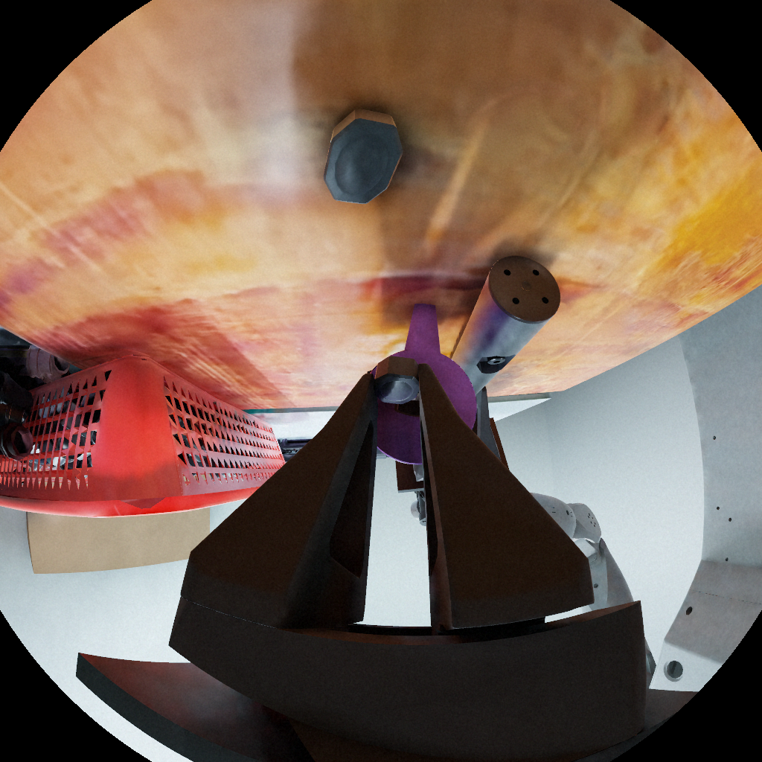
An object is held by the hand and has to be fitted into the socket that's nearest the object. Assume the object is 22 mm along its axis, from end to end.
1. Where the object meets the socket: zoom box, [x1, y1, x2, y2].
[320, 330, 460, 470]
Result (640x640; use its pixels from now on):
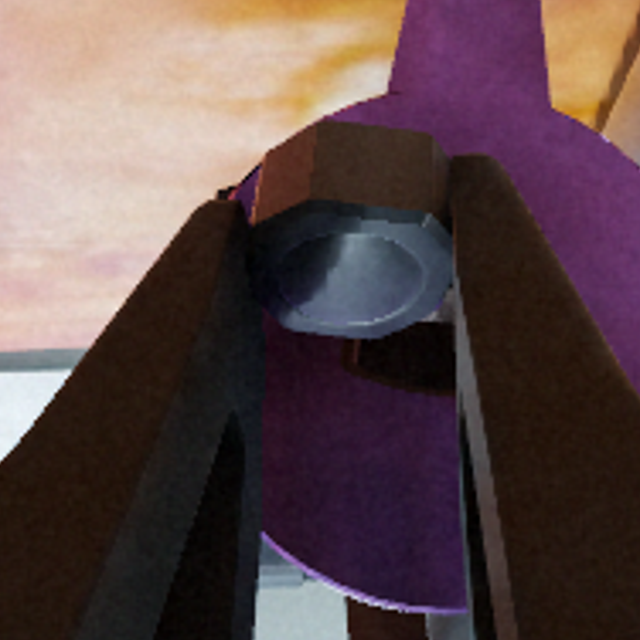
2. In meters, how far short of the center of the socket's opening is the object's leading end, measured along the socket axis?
Hard to tell from nearly end-on: about 0.0000 to 0.0070 m. A side view would settle it.
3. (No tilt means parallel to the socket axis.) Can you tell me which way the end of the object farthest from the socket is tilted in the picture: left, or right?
Right
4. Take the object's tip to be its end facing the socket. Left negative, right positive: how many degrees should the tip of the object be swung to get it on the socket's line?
8°
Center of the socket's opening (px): [452, 339]
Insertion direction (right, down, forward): [0.06, 0.26, 0.96]
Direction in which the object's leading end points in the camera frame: [-0.08, 0.42, 0.90]
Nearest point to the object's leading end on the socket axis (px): [455, 330]
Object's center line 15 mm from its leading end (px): [359, 216]
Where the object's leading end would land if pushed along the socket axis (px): [334, 310]
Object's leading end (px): [333, 299]
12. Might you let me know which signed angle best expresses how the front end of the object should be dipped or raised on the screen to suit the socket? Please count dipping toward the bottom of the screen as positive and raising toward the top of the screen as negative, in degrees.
-10°
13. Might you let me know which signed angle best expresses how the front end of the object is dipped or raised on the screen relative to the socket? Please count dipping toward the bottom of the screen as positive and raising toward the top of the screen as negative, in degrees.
+10°
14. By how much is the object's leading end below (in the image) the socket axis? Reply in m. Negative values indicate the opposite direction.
-0.0026
